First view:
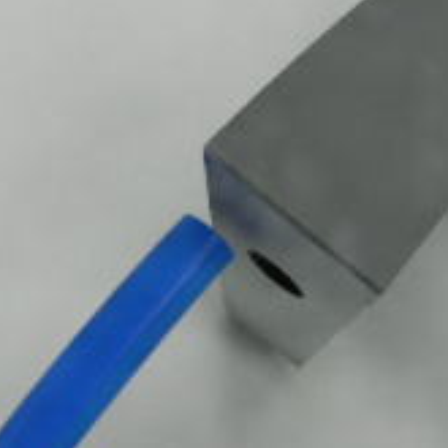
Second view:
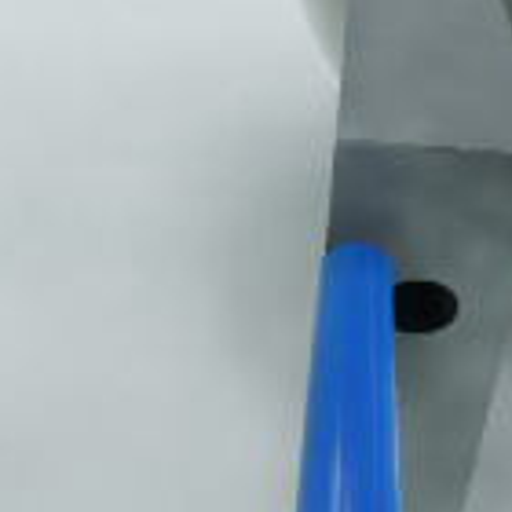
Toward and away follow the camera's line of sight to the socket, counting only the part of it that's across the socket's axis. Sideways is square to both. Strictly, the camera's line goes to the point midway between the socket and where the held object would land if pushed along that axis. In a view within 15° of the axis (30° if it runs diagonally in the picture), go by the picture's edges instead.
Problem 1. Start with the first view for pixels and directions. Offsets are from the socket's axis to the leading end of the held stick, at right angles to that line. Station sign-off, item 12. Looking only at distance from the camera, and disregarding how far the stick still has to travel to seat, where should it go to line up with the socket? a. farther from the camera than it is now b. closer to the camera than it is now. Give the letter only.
a
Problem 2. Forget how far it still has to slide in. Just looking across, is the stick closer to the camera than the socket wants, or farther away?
closer
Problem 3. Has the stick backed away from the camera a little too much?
No
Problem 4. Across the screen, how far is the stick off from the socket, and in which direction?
9.5 mm to the left
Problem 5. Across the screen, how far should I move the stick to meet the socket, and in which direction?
9.5 mm to the right
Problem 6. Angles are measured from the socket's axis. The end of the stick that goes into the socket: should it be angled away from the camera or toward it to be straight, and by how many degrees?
Toward the camera, 3°
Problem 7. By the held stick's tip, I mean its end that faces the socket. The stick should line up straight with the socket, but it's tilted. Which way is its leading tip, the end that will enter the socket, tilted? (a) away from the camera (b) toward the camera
a
